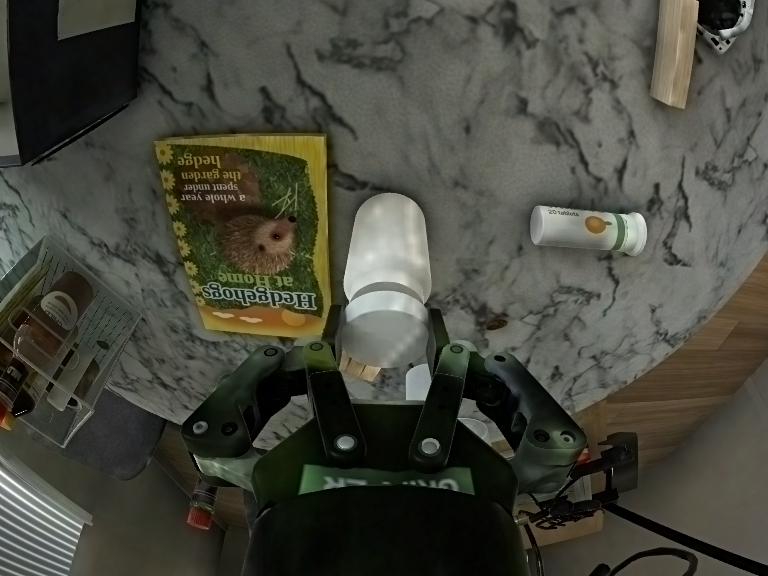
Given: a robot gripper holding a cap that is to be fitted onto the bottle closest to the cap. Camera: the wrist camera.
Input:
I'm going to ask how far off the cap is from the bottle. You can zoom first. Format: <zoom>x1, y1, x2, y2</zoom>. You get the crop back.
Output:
<zoom>340, 240, 470, 370</zoom>
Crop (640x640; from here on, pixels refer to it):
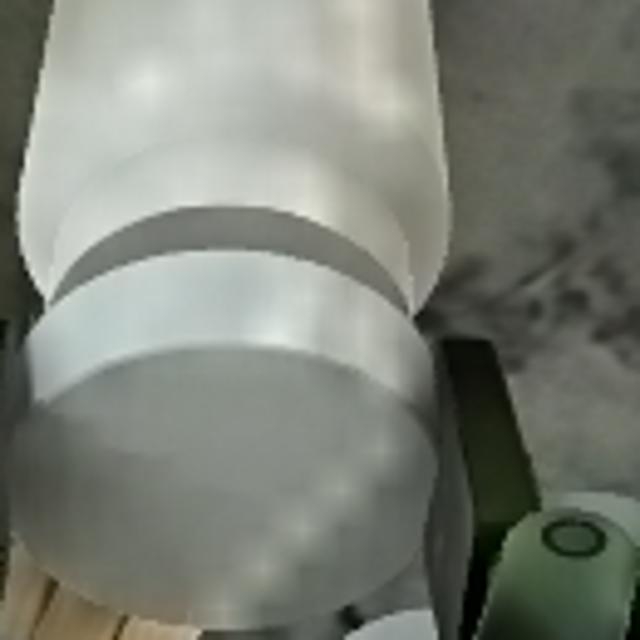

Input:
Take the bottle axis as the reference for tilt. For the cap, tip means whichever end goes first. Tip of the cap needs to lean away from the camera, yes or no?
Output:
Yes

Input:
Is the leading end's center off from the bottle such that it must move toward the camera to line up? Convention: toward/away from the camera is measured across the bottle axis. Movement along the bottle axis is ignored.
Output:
Yes

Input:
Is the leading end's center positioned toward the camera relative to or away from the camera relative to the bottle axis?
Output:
Away

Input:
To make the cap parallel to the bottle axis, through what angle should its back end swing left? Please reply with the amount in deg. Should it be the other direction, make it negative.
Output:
+1

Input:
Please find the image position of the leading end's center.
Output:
(224, 409)

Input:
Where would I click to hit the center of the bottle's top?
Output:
(228, 348)

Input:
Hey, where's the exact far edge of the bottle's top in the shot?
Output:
(223, 475)

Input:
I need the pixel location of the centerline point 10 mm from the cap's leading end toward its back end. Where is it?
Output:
(223, 479)

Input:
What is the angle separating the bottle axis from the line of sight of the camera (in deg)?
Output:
44 degrees

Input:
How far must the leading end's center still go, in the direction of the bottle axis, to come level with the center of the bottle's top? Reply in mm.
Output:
7 mm

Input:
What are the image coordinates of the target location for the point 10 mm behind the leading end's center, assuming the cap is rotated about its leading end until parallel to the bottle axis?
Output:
(221, 477)

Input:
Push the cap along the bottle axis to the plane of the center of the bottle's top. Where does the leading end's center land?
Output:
(226, 364)

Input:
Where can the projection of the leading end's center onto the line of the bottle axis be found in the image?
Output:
(226, 393)
